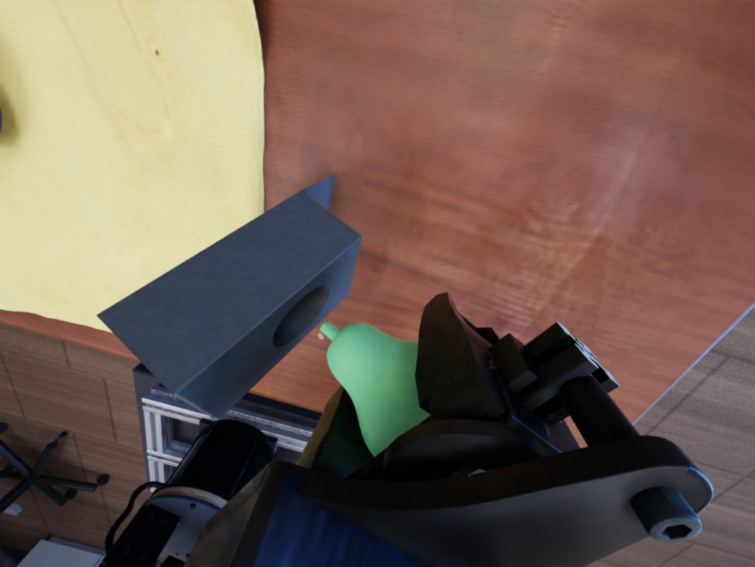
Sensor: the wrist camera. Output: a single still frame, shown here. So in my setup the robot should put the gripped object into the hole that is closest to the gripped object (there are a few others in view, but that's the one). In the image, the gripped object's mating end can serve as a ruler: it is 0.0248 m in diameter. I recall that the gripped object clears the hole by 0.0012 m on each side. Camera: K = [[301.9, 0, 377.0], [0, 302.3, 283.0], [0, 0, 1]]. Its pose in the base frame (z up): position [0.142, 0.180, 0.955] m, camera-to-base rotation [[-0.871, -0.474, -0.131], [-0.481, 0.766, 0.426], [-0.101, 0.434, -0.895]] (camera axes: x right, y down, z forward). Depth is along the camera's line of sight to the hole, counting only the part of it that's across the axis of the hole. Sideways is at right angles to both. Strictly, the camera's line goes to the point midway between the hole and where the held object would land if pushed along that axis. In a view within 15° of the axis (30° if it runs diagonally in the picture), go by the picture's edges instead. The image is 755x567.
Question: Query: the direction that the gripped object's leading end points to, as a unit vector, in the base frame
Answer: [0.94, 0.00, -0.35]
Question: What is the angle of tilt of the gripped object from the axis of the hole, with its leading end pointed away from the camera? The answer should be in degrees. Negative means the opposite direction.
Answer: -0.5
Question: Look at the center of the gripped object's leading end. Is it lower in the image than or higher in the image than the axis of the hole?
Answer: Higher
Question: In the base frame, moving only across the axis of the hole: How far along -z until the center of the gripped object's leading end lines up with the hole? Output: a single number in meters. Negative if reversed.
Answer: -0.0011
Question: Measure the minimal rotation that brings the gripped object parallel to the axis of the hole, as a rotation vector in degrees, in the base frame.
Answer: [0, 1, 0]
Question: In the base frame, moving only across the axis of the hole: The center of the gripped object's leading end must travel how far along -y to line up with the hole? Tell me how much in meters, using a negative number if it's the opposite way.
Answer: -0.0021
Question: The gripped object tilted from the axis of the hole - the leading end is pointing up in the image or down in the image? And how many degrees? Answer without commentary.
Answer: 0.2 degrees down
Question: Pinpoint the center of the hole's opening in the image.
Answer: (302, 316)
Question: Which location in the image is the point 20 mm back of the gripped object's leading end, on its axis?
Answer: (367, 361)
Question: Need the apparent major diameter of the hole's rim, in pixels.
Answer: 80
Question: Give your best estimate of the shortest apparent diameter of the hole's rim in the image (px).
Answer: 25
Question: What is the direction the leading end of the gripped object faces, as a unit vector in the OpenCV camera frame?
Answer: [-0.78, -0.60, 0.19]
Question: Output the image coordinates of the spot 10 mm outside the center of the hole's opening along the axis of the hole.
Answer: (323, 334)
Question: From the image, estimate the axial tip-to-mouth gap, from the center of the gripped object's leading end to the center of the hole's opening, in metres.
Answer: 0.0077
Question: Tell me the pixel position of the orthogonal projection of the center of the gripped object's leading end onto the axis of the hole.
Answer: (318, 330)
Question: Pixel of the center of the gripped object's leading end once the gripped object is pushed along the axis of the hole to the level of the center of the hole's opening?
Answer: (307, 311)
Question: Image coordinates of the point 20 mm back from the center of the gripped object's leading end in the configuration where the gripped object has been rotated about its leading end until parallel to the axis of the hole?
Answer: (367, 362)
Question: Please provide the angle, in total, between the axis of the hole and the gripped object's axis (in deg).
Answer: 0.6
